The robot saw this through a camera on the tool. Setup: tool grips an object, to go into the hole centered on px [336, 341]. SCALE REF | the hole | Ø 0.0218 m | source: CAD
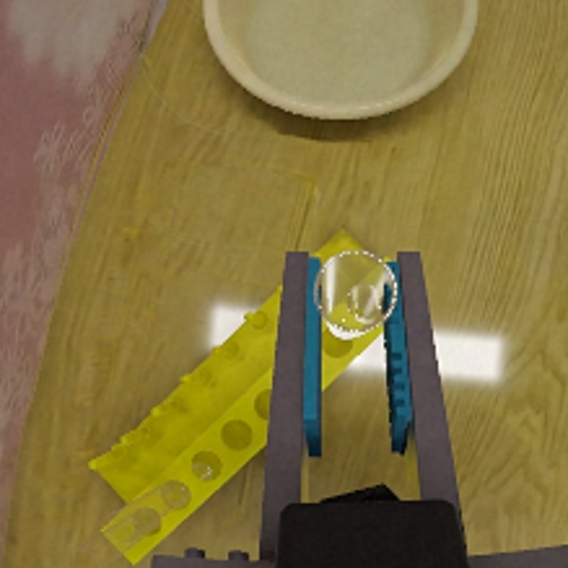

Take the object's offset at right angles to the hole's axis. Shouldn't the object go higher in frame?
No

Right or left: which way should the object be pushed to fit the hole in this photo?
It should be pushed to the left.
